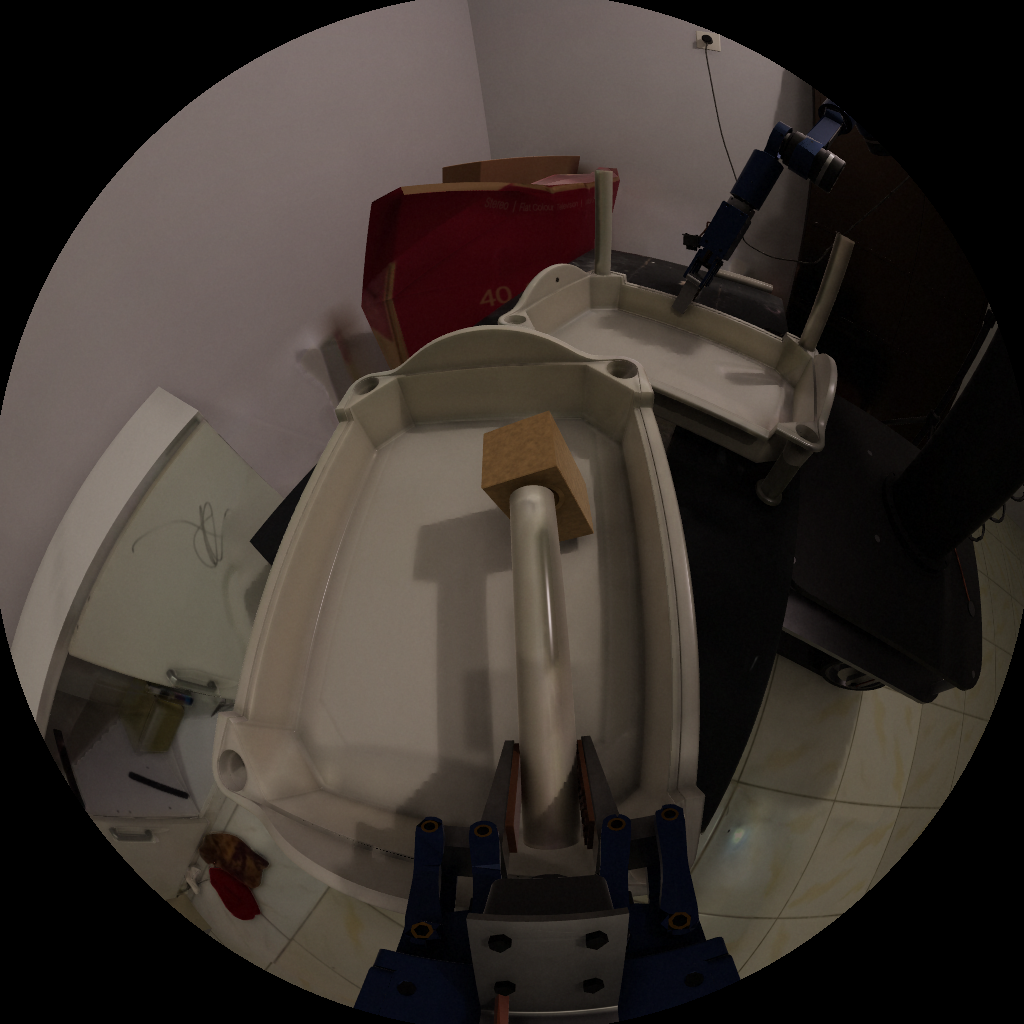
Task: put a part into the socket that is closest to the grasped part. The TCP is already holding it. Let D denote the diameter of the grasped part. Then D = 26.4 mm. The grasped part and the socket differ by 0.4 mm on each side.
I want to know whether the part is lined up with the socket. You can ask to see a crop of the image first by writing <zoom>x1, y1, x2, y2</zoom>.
<zoom>340, 430, 620, 710</zoom>
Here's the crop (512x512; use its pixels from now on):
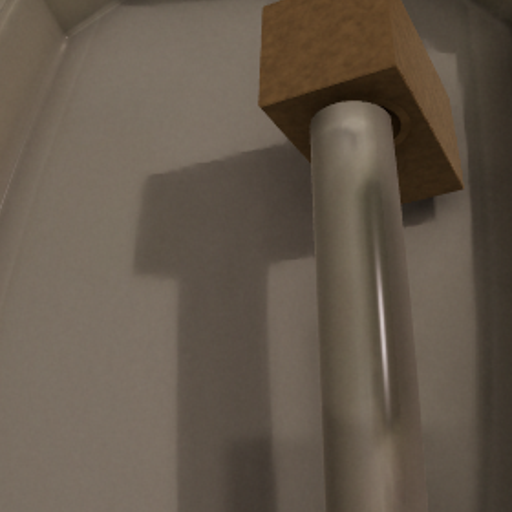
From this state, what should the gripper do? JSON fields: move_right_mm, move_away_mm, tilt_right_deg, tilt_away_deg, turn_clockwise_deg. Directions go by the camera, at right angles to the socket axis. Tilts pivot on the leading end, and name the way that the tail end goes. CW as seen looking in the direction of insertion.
{"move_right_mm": 3.2, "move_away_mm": 6.0, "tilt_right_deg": -1, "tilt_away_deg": -2, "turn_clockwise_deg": 0}
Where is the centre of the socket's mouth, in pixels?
[360, 128]
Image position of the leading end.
[350, 124]
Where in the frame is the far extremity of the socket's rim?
[362, 151]
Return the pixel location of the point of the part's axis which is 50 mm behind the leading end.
[361, 268]
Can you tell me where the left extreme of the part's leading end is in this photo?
[310, 127]
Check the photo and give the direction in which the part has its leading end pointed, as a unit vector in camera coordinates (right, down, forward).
[-0.04, -0.85, 0.53]
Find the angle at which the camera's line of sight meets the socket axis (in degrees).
55°
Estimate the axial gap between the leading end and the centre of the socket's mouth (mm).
2 mm
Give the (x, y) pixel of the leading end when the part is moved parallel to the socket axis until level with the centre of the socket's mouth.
[350, 118]
